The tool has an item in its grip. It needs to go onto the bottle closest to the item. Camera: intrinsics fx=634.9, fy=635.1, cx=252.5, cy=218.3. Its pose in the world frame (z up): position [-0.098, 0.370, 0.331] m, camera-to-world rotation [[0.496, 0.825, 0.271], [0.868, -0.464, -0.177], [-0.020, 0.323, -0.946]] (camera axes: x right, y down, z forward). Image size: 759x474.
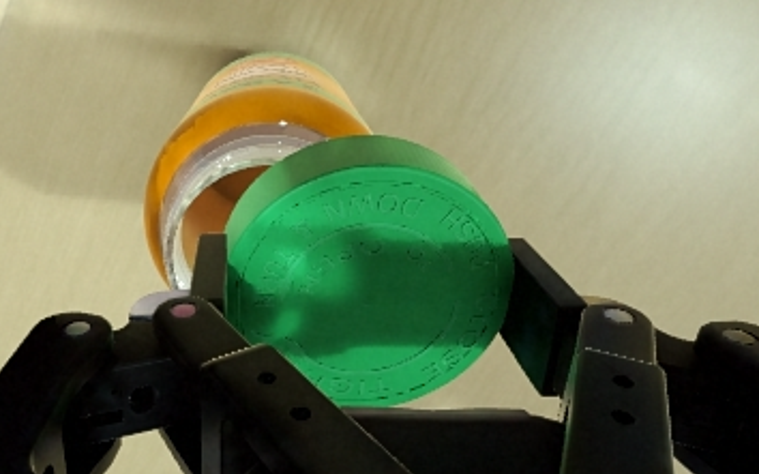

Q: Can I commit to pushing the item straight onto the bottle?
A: Not yet. Tilt the item's tail end 9° to the near side, pivoting on its leading end. Shift the item 22.5 mm left and 3.1 mm to the far side. Then push it straight on.

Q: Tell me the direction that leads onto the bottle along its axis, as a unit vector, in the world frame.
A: [0.00, 0.00, -1.00]

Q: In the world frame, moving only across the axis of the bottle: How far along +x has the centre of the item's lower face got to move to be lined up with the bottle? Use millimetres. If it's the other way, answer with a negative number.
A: -4.4

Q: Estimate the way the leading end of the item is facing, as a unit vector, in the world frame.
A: [-0.15, 0.03, -0.99]

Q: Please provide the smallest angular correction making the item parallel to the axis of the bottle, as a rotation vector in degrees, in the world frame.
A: [-2, -9, 0]

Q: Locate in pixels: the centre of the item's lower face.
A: (354, 262)

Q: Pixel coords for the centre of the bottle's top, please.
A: (271, 262)

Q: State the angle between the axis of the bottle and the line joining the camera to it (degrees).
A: 23°

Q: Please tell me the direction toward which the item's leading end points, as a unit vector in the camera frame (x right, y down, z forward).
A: [-0.03, -0.46, 0.89]

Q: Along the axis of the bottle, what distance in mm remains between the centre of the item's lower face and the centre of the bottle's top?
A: 16.8 mm

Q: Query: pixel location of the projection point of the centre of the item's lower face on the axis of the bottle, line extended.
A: (271, 286)

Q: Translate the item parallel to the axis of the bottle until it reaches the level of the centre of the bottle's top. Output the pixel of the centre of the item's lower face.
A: (346, 239)
